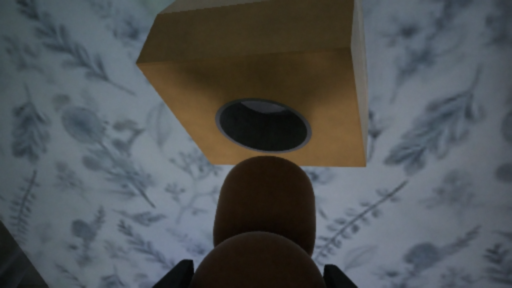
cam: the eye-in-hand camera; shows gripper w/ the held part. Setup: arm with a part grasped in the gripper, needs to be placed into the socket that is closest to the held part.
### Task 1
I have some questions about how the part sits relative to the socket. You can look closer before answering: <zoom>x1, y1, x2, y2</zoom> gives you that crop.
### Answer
<zoom>110, 28, 370, 288</zoom>
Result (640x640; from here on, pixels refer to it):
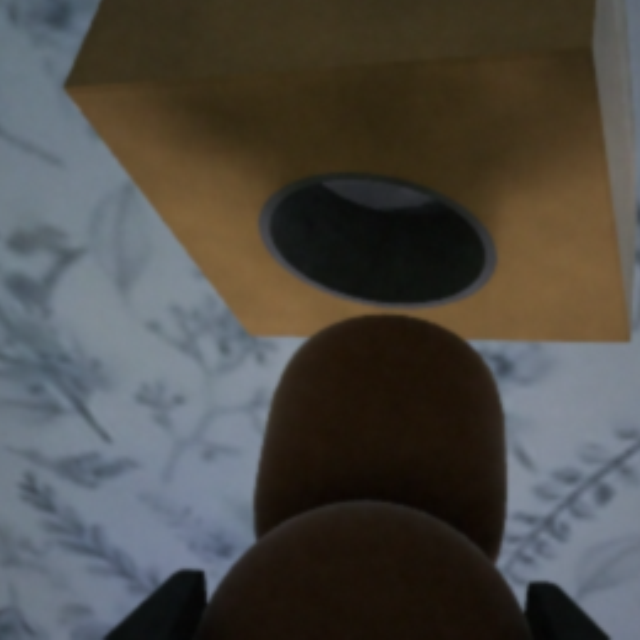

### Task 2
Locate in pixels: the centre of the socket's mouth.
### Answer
(376, 247)

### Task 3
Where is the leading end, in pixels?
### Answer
(389, 397)

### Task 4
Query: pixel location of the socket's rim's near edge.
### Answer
(386, 183)

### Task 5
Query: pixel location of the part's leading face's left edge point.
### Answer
(283, 380)

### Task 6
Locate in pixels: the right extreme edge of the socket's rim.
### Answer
(484, 267)

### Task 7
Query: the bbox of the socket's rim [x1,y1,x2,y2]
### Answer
[269, 179, 485, 303]

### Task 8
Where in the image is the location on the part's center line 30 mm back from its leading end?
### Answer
(374, 558)

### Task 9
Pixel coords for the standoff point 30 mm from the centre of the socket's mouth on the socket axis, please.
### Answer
(339, 428)

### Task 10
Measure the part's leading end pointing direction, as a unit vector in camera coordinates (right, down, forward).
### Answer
[0.08, -0.53, 0.85]

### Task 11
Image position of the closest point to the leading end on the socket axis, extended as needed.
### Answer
(348, 386)

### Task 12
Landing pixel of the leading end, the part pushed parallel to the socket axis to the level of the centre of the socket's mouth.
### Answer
(413, 258)

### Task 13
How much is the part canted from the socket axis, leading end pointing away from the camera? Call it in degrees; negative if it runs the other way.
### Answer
28

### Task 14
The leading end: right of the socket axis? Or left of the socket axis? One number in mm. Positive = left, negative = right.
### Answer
-6.0

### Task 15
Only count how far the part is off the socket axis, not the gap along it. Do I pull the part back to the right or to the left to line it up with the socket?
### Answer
left

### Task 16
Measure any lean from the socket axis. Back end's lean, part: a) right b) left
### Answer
a

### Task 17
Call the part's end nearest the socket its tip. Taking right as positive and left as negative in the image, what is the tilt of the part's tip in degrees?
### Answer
-3°

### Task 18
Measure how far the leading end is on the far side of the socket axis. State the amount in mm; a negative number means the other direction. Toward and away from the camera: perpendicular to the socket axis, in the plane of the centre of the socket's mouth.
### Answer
1.3

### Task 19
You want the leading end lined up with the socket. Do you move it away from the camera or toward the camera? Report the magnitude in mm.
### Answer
Toward, 1.3 mm

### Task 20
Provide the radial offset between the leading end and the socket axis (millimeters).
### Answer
6.1 mm
